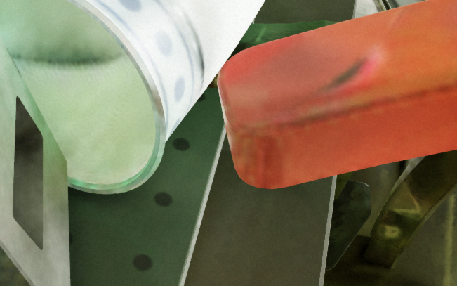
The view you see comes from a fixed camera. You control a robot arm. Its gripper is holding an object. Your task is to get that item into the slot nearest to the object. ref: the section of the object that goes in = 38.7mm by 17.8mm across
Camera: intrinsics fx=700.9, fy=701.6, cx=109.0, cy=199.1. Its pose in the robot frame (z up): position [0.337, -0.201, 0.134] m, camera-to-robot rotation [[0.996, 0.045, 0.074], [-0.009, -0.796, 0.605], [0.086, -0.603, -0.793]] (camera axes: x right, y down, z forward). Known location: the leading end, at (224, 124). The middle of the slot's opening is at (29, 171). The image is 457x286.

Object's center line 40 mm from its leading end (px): (401, 82)
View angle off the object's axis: 89.8 degrees
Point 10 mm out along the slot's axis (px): (67, 162)
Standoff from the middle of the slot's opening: 49 mm
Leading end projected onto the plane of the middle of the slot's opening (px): (29, 170)

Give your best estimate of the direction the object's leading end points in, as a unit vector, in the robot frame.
[-0.93, -0.05, -0.36]

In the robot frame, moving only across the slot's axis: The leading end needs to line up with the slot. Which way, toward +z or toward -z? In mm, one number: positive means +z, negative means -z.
0

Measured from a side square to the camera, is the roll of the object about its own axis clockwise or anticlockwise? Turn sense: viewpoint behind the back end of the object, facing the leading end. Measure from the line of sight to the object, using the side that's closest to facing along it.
Anticlockwise

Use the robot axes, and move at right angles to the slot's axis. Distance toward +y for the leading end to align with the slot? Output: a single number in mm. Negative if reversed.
-1

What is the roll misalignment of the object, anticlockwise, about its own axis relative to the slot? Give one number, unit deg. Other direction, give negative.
-13.2

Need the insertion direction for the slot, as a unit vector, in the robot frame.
[-0.93, -0.05, -0.36]
